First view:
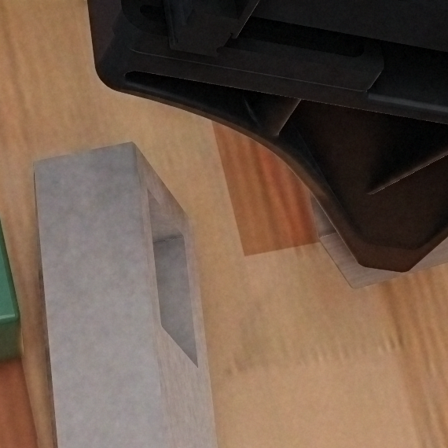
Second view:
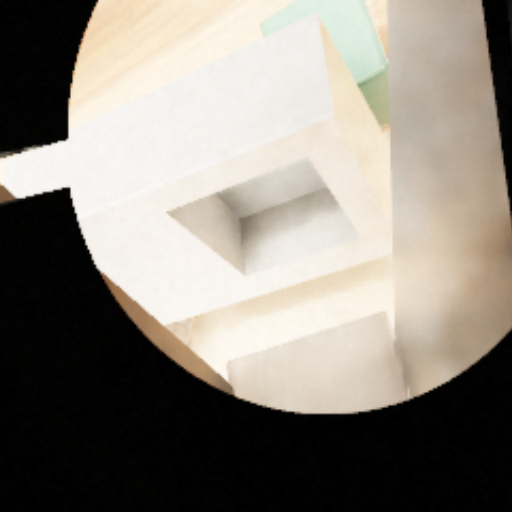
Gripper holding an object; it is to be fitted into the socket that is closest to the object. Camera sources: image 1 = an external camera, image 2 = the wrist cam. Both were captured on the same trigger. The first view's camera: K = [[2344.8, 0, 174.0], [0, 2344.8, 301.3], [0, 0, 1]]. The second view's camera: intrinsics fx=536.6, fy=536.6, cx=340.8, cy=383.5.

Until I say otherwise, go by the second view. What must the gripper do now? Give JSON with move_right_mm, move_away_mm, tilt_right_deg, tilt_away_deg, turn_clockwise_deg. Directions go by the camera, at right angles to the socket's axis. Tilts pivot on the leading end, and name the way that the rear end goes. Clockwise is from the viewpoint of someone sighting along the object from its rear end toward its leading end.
{"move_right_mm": -8.0, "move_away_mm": 5.7, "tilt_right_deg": -3, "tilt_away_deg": 5, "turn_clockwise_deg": -5}
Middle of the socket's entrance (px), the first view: (173, 279)
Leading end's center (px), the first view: (322, 206)
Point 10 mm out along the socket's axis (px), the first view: (216, 271)
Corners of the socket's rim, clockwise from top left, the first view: (146, 187), (183, 236), (198, 368), (161, 325)
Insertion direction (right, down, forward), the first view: [-0.96, 0.18, 0.21]
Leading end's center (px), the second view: (327, 363)
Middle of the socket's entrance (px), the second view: (271, 226)
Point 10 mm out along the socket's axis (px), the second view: (276, 265)
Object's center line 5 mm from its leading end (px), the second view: (332, 386)
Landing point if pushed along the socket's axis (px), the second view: (305, 206)
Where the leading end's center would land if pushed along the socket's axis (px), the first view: (166, 236)
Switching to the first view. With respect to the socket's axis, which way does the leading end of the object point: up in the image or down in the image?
Down
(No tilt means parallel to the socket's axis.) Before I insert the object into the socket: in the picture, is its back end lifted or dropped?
Lifted
